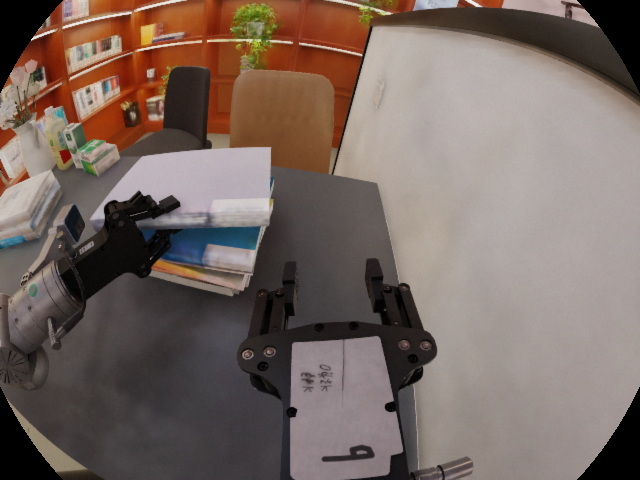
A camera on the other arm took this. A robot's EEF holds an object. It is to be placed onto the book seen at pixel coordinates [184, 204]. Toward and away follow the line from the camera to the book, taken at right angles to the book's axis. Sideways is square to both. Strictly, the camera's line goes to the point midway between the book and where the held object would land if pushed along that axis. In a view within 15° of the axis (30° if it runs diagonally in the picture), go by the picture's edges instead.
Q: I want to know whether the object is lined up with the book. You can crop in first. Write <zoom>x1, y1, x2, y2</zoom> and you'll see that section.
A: <zoom>30, 80, 320, 370</zoom>
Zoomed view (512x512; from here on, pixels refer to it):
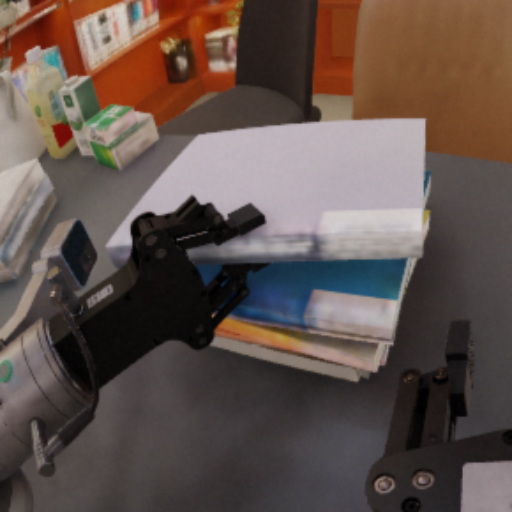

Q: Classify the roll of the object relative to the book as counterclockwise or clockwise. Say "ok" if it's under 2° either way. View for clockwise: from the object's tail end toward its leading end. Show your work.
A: Across its leading end, its midline runs from (164, 201) to (423, 186)
Matched to the book, that would run from (174, 190) to (421, 198)
So it's rolled about 9° counterclockwise
Answer: Counterclockwise

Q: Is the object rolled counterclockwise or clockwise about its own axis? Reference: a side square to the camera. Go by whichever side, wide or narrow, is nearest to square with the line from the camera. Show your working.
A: Across its leading end, its midline runs from (164, 201) to (423, 186)
Square to the camera, that would run from (149, 233) to (414, 160)
So it's rolled about 23° clockwise
Answer: Clockwise

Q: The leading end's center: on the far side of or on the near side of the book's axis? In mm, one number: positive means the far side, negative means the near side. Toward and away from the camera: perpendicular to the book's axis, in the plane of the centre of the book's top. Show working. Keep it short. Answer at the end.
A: Leading end at (280, 191), book at (272, 219)
Gap along the axis ≈ 17.5 mm
Pushed straight on, it lands at (284, 208)
Its miss has a component of 6.7 px to the far side
Scale that way ≈ 0.78 px/mm
Offset = 6.7 / 0.78 = 8.6 mm
Answer: +8.6

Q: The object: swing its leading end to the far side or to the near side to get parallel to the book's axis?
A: Far side

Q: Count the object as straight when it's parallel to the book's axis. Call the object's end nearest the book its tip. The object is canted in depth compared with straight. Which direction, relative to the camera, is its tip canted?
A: Toward the camera
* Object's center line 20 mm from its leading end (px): (275, 168)
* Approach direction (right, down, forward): [-0.17, 0.64, 0.75]
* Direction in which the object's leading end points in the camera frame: [-0.11, 0.73, 0.68]
